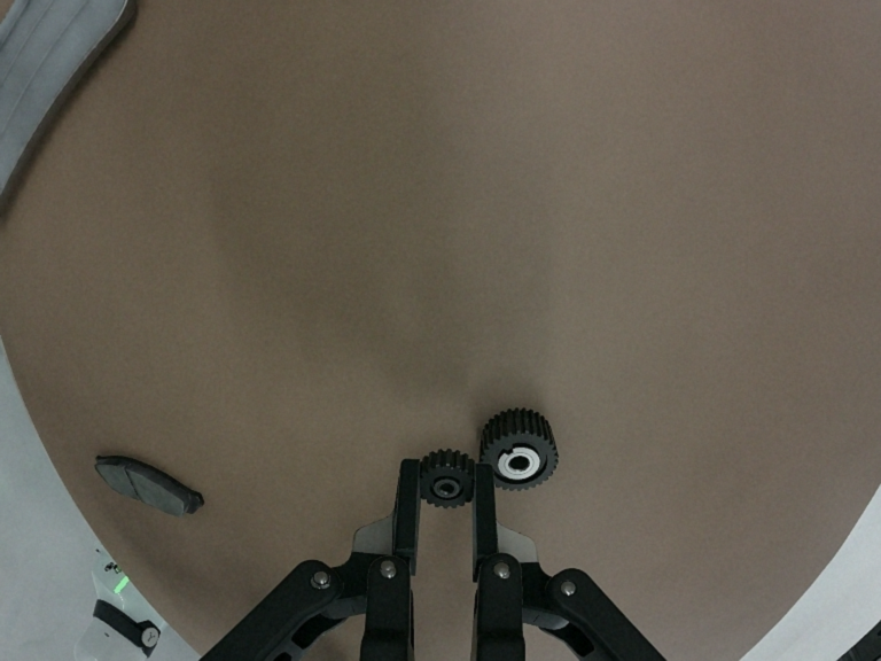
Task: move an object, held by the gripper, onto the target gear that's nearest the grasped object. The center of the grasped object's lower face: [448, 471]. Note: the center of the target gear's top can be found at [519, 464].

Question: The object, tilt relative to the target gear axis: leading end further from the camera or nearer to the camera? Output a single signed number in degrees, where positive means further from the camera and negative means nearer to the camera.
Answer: 0

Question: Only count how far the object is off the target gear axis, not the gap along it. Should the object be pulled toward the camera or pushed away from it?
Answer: pushed

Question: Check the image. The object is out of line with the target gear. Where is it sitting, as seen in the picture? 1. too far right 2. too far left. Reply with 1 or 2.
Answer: 2

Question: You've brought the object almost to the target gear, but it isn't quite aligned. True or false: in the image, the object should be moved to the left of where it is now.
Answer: False
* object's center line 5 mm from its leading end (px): [447, 479]
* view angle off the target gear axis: 41 deg
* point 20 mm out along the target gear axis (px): [522, 498]
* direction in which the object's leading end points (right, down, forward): [0.07, -0.35, 0.93]

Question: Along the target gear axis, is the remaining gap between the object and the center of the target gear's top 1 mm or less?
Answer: no
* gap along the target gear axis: 0.012 m
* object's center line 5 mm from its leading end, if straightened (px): [446, 480]
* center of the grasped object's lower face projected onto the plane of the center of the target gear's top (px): [450, 452]
